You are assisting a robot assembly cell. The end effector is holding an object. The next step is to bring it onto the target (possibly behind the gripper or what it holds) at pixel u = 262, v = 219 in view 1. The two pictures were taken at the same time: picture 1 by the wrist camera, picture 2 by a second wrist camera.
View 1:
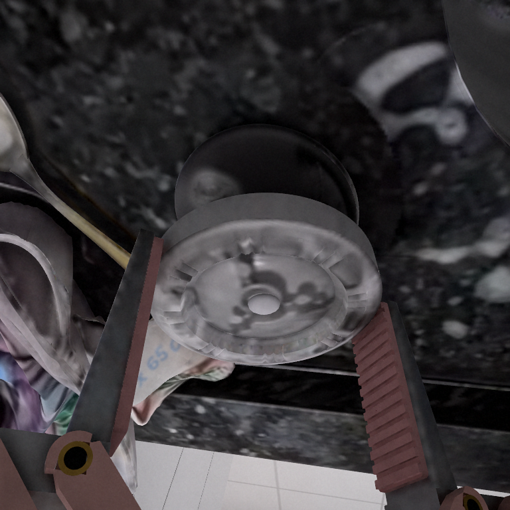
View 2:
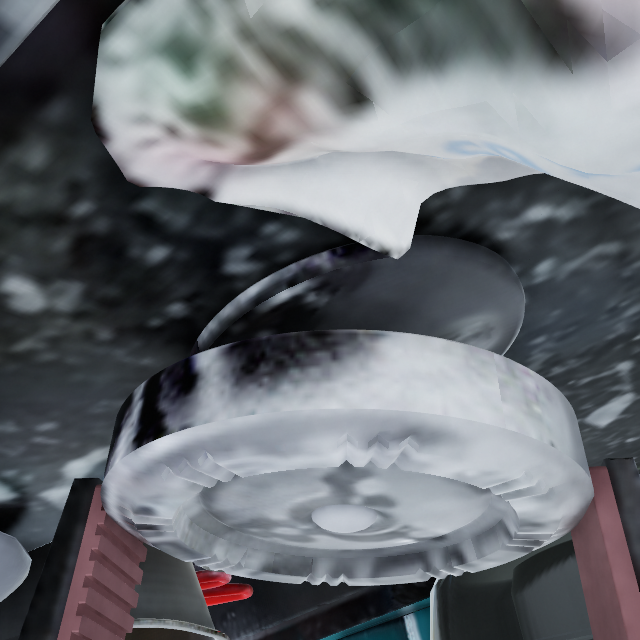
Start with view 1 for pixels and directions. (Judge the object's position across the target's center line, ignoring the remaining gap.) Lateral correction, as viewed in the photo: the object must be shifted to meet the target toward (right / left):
Left
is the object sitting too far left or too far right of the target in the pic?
too far right
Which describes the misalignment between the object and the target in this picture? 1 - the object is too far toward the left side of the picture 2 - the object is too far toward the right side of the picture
2
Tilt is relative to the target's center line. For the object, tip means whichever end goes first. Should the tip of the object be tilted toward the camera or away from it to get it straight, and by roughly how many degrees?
Away from the camera, 7°
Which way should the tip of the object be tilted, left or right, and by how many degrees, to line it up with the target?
Right, 13 degrees
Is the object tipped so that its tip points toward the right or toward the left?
Its tip points toward the left.
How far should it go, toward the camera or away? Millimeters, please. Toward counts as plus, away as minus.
+10.8 mm
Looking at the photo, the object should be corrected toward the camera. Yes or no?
Yes
